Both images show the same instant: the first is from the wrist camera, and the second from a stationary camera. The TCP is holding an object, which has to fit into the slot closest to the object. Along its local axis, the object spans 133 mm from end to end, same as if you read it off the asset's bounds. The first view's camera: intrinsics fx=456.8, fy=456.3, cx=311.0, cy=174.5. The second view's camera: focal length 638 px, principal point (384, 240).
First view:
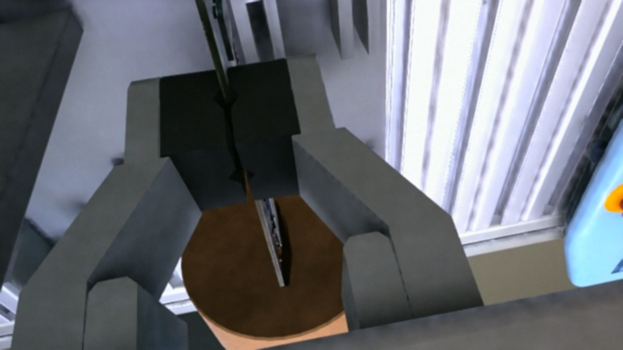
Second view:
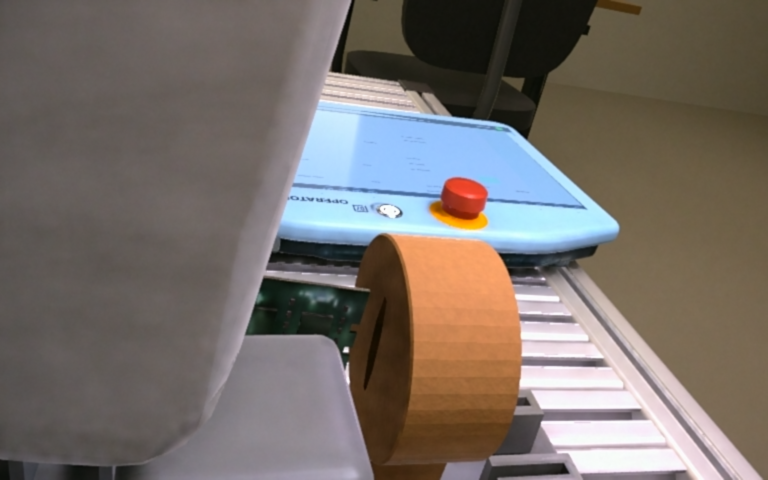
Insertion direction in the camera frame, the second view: [0.96, 0.06, 0.28]
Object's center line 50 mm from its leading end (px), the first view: (245, 129)
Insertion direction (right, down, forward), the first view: [0.11, 0.65, 0.75]
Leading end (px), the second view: (356, 333)
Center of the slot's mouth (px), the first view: (279, 240)
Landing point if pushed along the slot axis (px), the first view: (279, 251)
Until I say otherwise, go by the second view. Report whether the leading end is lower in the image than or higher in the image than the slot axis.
Higher
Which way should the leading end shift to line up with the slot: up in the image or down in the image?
Down
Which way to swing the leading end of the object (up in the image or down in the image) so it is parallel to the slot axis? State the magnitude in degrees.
Up, 5°
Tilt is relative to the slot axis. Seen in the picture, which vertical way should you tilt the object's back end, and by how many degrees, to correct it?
Down, 5°
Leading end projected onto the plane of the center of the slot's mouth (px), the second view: (377, 334)
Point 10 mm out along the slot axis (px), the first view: (273, 222)
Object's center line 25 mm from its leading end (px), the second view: (265, 323)
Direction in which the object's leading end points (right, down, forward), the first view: [0.07, 0.60, 0.80]
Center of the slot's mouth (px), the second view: (374, 345)
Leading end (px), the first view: (276, 241)
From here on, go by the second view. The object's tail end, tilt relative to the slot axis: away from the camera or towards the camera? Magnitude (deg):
Towards, 1°
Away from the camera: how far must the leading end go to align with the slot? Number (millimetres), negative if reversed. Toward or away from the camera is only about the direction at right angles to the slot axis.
+3
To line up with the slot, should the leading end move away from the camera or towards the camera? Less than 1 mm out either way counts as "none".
Away
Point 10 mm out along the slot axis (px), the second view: (339, 344)
